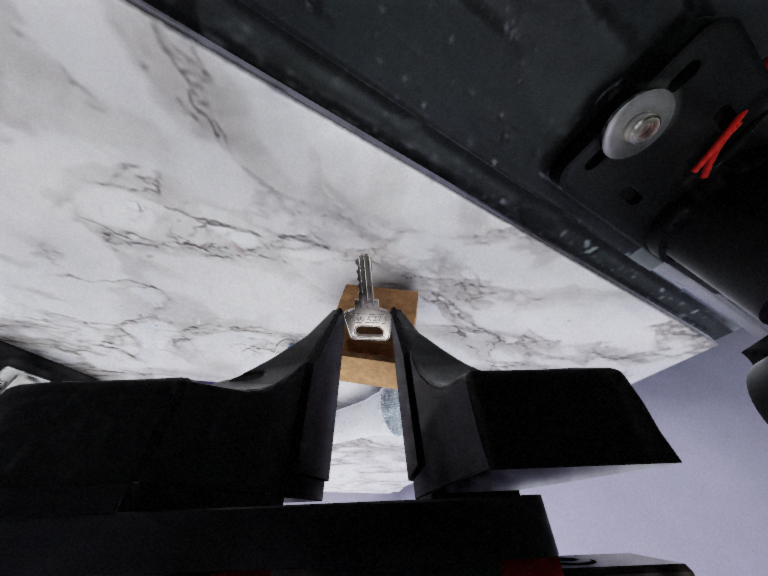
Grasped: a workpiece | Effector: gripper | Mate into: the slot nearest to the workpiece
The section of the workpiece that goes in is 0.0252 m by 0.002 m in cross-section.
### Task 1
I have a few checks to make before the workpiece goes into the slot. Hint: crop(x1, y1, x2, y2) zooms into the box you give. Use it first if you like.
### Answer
crop(290, 250, 440, 400)
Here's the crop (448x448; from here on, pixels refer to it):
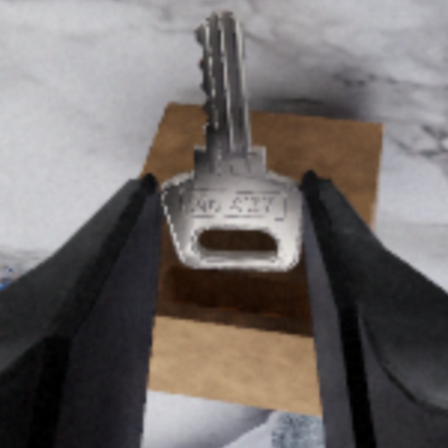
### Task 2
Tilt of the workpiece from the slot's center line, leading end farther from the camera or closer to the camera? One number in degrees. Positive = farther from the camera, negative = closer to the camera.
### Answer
-12.3
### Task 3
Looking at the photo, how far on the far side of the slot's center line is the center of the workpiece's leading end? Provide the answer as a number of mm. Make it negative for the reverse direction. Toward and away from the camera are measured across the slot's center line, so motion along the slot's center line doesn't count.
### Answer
0.5
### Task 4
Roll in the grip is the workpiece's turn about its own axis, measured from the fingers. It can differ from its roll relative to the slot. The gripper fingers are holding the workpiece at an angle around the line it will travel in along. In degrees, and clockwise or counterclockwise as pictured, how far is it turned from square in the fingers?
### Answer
6.6 degrees, clockwise
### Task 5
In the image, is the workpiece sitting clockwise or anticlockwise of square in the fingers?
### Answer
clockwise
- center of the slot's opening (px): (241, 293)
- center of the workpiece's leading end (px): (239, 266)
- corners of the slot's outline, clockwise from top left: (168, 265), (326, 286), (320, 322), (156, 300)
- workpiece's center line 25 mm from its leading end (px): (229, 154)
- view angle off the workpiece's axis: 48.0°
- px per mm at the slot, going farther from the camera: 4.5
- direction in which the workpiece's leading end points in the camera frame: [0.04, 0.85, 0.53]
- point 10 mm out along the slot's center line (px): (238, 262)
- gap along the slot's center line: 7.8 mm
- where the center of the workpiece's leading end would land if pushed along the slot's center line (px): (241, 291)
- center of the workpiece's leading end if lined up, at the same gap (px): (238, 269)
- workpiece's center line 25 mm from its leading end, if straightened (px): (229, 176)
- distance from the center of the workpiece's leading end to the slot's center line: 0.5 mm
